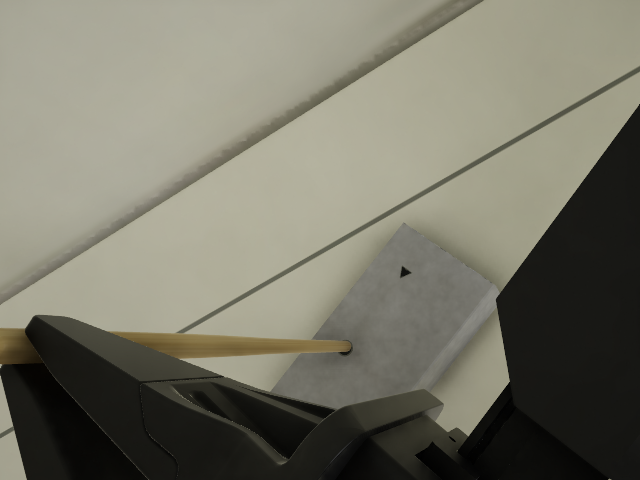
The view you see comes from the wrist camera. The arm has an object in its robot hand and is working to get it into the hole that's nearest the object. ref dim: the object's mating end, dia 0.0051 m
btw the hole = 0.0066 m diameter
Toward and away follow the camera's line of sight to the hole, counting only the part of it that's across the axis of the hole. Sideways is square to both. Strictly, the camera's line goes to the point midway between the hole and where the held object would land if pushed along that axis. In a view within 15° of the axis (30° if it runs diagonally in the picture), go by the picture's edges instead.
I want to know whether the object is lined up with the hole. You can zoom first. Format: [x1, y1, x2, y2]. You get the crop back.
[300, 310, 400, 410]
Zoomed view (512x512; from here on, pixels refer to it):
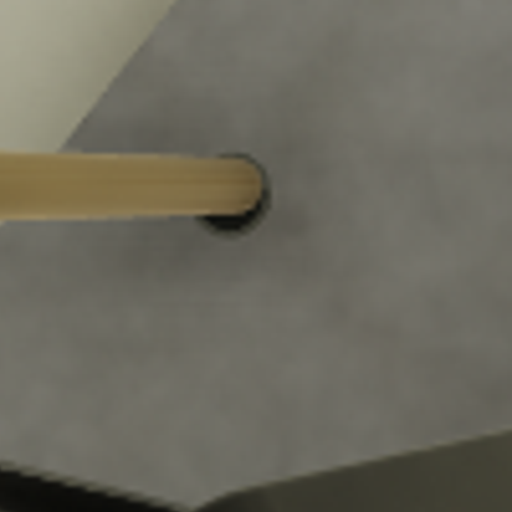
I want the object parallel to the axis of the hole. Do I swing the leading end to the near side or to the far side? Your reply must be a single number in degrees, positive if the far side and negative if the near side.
-5.4
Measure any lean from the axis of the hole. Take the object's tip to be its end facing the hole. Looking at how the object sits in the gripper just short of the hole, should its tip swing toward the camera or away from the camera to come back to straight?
Its tip should swing 5.4° toward the camera.
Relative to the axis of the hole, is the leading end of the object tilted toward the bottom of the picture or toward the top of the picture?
up
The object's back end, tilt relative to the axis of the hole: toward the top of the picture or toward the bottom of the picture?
down
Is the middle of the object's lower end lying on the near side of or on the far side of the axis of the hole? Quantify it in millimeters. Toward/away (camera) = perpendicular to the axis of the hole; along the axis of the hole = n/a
1.2 mm to the near side
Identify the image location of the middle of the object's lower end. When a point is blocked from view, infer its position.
(238, 185)
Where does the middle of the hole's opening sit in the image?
(230, 195)
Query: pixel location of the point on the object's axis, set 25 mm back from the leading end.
(140, 185)
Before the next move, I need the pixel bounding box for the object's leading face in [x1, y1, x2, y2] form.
[212, 158, 264, 213]
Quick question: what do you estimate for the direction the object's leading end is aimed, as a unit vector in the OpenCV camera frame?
[0.37, 0.15, 0.92]
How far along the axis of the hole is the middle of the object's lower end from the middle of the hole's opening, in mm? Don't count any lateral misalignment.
2.1 mm
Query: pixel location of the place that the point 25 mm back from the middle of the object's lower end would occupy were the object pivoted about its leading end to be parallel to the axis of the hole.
(138, 132)
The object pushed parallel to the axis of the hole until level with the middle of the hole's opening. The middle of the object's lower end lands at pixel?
(246, 190)
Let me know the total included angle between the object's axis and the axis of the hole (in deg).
10.4
